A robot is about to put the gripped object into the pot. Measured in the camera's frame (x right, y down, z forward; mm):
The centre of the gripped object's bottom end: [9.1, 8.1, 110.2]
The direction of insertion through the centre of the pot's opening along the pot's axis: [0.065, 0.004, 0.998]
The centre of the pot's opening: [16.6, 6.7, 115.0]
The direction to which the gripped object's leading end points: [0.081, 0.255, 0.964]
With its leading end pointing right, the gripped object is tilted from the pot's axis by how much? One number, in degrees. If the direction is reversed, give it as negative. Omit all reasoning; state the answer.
1
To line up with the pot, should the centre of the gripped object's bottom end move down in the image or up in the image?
Up
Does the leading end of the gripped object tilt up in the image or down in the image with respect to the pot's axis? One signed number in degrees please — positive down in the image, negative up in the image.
15
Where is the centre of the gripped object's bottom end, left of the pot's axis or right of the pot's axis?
Left
